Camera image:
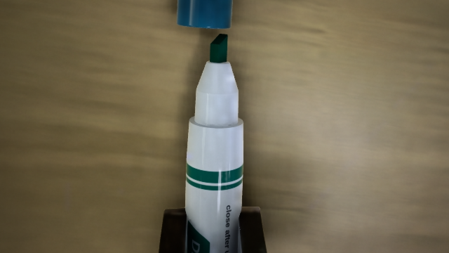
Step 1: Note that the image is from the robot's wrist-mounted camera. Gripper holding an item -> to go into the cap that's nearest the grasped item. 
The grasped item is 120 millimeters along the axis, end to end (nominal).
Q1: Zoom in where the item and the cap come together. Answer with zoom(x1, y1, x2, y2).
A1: zoom(160, 10, 290, 140)
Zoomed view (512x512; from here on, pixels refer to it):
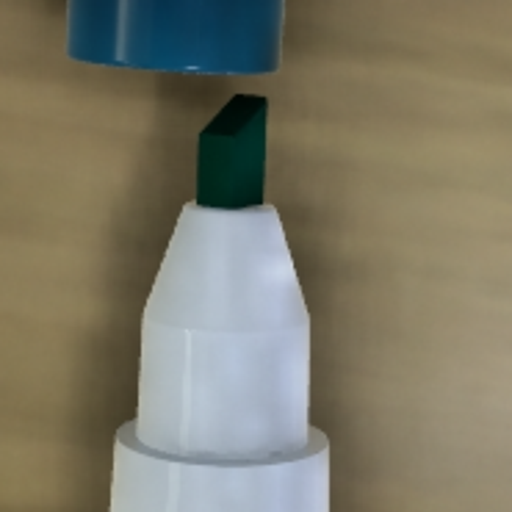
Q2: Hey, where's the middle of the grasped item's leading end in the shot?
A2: (240, 95)
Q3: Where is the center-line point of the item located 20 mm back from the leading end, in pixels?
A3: (231, 374)
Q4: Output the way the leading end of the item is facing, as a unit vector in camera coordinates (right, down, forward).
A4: [0.04, -0.96, -0.28]
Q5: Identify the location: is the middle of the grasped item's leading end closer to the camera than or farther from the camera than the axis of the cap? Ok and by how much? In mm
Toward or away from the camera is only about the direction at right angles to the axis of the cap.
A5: Hard to tell from this view: somewhere between 1.0 mm closer and 13.0 mm farther. A closer look or another angle would help.
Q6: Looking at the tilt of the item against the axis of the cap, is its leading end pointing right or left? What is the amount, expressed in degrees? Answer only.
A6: 2° left
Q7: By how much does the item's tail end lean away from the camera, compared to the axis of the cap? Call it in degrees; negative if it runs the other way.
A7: 0
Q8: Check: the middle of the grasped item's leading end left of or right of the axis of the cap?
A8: right
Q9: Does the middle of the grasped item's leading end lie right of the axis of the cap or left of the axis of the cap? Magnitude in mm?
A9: 4.8 mm right
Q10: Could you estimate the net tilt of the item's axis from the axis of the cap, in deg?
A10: 2
